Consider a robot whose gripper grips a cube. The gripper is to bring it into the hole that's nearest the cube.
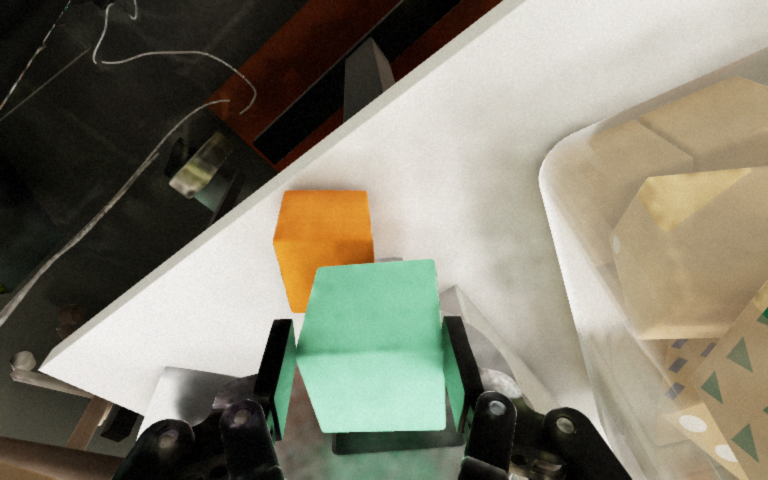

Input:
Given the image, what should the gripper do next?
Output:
Tilt the cube's back end 4.2° to the right, pivoting on its leading end. Turn it 5.2° anticlockwise, as seen from its back end. Move the cube 5 mm to the right and 4 mm toward the viewer. Then slide it straight in.
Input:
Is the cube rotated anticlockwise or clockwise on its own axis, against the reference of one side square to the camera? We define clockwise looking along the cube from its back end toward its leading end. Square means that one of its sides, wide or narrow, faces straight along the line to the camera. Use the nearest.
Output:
clockwise
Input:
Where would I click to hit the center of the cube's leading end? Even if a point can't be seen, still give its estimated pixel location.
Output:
(384, 381)
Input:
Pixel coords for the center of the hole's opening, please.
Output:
(395, 392)
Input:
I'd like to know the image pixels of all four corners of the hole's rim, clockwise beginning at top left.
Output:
(337, 350), (446, 342), (468, 445), (330, 456)
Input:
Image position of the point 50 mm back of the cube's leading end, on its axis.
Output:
(369, 317)
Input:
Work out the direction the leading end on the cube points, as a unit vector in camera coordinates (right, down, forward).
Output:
[0.14, 0.79, 0.60]
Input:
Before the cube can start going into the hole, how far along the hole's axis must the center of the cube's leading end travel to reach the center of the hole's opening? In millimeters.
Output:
5 mm
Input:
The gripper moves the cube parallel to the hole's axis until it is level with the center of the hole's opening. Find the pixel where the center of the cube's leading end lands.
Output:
(385, 387)
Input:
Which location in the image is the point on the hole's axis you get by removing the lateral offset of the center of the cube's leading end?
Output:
(394, 387)
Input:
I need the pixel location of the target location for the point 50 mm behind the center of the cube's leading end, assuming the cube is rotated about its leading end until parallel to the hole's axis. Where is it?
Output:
(377, 317)
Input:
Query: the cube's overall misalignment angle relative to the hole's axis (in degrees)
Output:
4.2°
